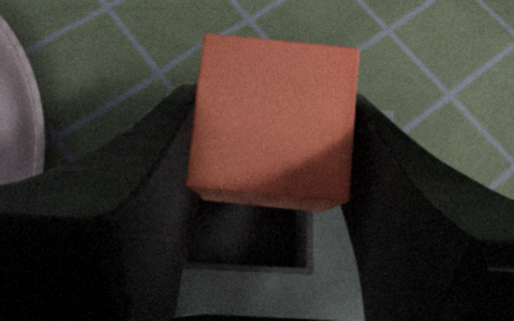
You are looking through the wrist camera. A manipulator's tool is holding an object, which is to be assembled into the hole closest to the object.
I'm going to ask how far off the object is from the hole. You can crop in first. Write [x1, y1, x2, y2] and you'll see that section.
[90, 1, 410, 321]
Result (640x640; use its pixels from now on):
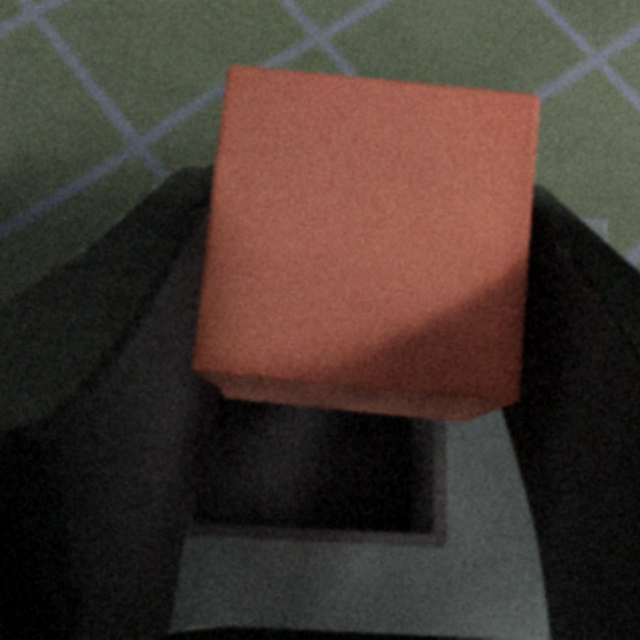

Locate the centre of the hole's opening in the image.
[314, 406]

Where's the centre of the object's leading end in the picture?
[358, 291]

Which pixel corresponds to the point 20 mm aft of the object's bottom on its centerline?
[363, 259]

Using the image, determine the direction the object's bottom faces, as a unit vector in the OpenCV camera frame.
[-0.01, 0.17, 0.99]

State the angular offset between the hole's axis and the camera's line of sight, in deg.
14

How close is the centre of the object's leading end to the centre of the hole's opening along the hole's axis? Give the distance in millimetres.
Hard to tell when looking along the axis: about 5 to 19 mm. A look from the side would settle it.

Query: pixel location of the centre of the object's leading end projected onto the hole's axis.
[317, 393]

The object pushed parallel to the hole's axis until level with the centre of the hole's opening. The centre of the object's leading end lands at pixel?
[352, 309]

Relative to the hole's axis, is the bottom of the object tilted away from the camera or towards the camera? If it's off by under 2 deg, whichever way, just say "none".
away

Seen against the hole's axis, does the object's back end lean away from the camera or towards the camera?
towards

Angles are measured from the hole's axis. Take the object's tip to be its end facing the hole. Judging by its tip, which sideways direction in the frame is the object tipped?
Right

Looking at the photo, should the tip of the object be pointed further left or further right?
It should be pointed further left.

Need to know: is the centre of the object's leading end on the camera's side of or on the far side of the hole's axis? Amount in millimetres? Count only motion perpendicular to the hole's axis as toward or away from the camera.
16.5 mm to the far side

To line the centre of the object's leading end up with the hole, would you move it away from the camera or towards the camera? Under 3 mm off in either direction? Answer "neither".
towards

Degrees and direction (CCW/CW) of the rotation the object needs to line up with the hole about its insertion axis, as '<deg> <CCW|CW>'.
3 CCW

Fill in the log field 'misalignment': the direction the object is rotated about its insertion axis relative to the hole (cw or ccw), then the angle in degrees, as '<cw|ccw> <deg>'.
cw 3

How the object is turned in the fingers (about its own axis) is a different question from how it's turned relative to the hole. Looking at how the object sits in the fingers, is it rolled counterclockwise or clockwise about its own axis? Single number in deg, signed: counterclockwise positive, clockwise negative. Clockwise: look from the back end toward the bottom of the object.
-2

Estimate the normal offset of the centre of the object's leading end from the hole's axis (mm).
16.5
